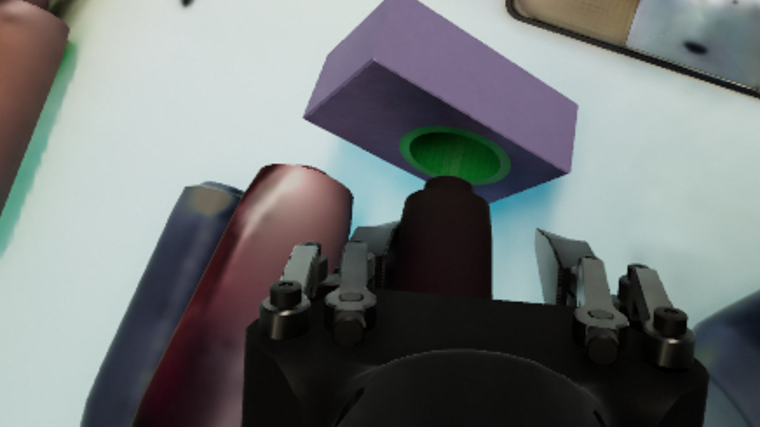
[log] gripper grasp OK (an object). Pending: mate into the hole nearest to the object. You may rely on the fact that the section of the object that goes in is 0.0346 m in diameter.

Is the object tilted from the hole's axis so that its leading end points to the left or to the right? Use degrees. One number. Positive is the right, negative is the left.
-8

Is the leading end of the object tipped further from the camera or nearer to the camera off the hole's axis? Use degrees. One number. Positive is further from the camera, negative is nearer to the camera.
1
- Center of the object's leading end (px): (448, 185)
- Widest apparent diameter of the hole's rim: 93 px
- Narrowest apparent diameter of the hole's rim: 44 px
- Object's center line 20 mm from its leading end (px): (445, 234)
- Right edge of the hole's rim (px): (499, 168)
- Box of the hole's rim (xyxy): [409, 132, 500, 180]
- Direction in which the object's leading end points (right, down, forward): [0.07, -0.83, 0.55]
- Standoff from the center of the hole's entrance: 12.2 mm
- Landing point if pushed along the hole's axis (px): (455, 157)
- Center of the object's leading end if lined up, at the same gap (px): (448, 185)
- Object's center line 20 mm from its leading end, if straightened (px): (437, 233)
